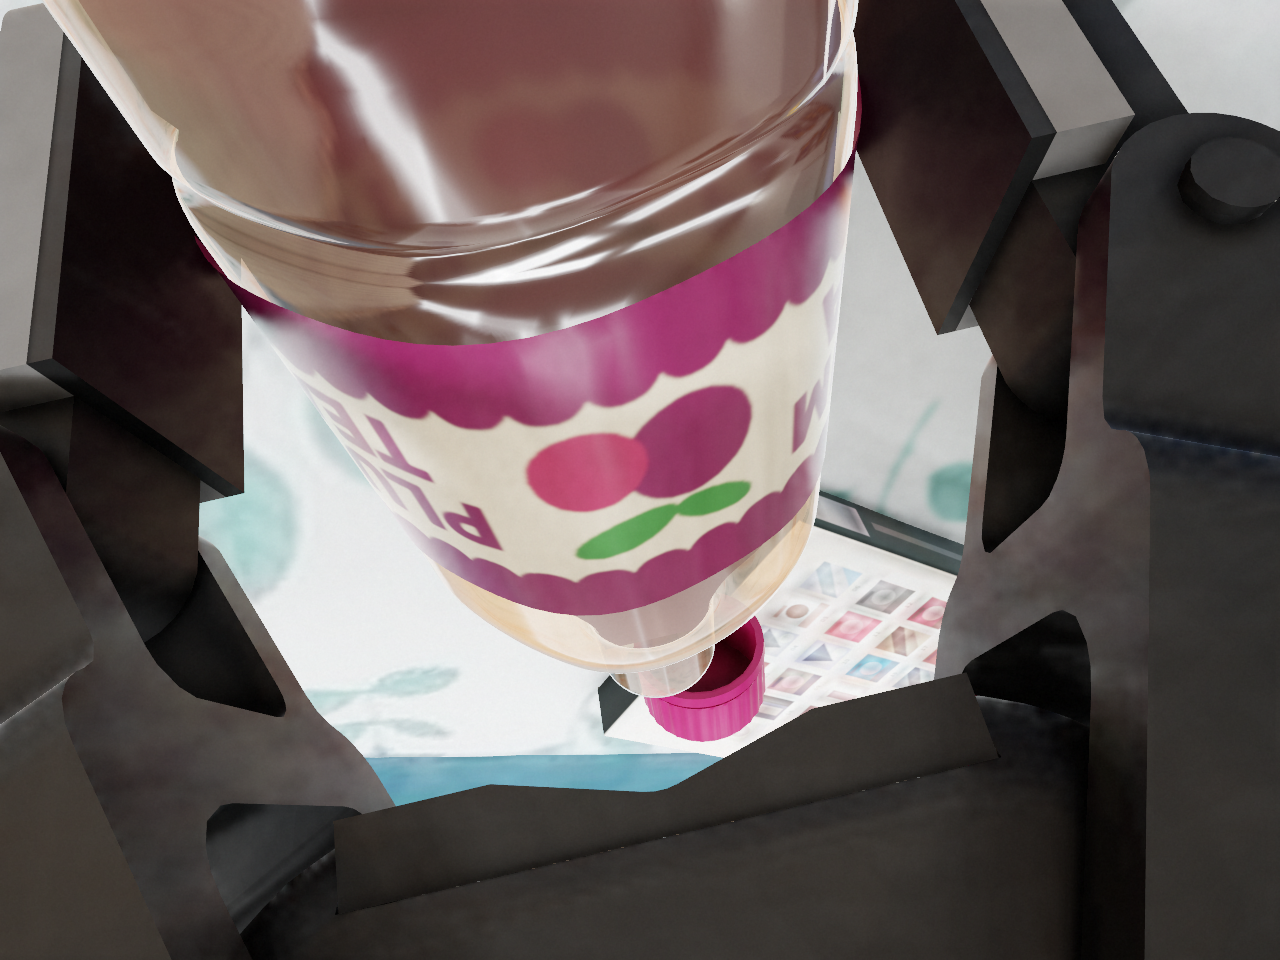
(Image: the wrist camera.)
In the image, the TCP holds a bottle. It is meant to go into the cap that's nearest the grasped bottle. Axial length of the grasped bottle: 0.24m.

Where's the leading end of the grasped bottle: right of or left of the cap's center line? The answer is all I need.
Left

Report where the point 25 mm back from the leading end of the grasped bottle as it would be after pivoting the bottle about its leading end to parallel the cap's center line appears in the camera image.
(641, 568)

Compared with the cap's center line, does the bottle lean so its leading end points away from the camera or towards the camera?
Away

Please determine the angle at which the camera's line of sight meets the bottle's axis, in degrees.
25

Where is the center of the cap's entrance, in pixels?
(697, 642)

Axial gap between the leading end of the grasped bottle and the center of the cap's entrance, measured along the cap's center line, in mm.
9 mm

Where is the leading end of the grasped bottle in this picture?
(657, 642)

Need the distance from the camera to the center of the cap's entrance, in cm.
19.2 cm

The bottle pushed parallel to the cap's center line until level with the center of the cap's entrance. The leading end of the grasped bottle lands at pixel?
(663, 666)

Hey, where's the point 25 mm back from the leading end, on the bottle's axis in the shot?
(644, 590)

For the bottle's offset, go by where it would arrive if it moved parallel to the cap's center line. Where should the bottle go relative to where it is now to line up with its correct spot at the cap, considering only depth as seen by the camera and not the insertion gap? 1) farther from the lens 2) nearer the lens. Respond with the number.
1

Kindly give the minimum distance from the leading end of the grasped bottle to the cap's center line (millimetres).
10
